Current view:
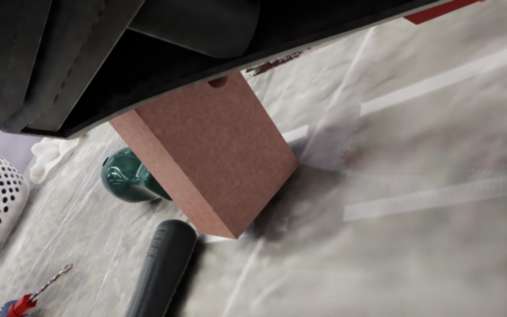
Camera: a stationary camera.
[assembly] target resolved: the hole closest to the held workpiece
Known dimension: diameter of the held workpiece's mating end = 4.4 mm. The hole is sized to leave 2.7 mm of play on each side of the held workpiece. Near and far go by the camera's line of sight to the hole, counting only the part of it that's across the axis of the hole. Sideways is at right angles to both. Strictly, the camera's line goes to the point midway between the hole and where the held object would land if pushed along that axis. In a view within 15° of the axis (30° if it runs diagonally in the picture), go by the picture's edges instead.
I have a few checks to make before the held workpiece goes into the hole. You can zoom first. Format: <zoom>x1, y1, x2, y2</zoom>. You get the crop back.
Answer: <zoom>190, 20, 310, 140</zoom>
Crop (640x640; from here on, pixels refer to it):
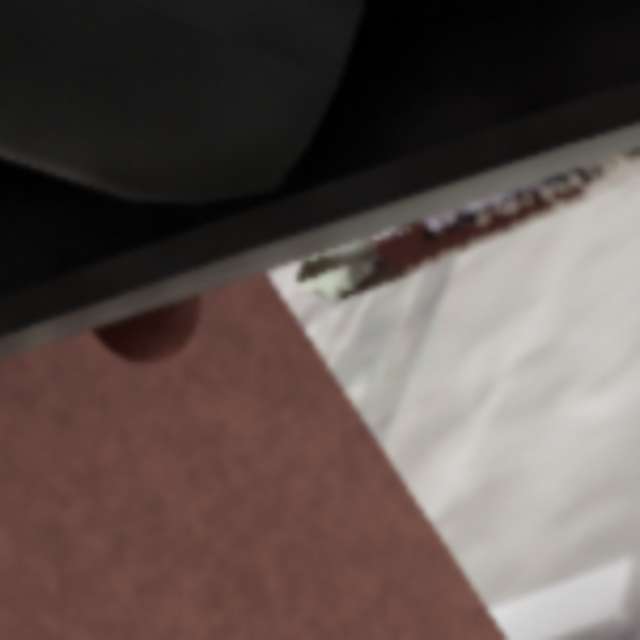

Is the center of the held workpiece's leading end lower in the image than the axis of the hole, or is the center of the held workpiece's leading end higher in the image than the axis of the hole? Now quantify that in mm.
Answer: lower, 3.0 mm

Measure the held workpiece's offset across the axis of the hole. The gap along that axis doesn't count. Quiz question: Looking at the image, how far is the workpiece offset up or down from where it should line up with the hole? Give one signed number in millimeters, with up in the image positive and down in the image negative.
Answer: -3.0 mm

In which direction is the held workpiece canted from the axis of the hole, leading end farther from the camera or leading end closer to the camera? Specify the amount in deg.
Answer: closer, 1.3°

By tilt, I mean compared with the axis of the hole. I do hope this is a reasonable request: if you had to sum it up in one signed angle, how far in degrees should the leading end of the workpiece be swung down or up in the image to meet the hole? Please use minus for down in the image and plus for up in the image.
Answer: +2.7°

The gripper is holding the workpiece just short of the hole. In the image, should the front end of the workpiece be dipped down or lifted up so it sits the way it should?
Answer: up

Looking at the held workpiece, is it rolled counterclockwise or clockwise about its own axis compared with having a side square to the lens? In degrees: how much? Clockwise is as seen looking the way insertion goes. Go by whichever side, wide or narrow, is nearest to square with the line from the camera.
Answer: counterclockwise, 14.6°

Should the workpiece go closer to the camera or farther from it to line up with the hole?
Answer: Closer

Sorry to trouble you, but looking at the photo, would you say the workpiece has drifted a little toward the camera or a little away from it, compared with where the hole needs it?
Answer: away

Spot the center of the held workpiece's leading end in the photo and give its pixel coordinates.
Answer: (302, 280)

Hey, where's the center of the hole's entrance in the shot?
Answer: (139, 290)

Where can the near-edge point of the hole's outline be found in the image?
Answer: (81, 311)

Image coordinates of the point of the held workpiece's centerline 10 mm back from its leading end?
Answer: (404, 235)

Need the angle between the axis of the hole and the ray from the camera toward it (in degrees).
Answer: 34.8°

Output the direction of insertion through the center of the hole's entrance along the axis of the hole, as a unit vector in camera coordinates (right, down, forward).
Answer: [-0.60, 0.05, 0.80]

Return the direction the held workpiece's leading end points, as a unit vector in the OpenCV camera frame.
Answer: [-0.60, 0.10, 0.79]

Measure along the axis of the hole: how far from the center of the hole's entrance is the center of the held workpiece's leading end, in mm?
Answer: 15.6 mm

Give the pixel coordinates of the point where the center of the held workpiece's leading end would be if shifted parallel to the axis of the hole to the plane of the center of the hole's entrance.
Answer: (165, 329)

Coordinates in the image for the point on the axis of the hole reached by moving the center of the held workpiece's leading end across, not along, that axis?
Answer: (274, 238)
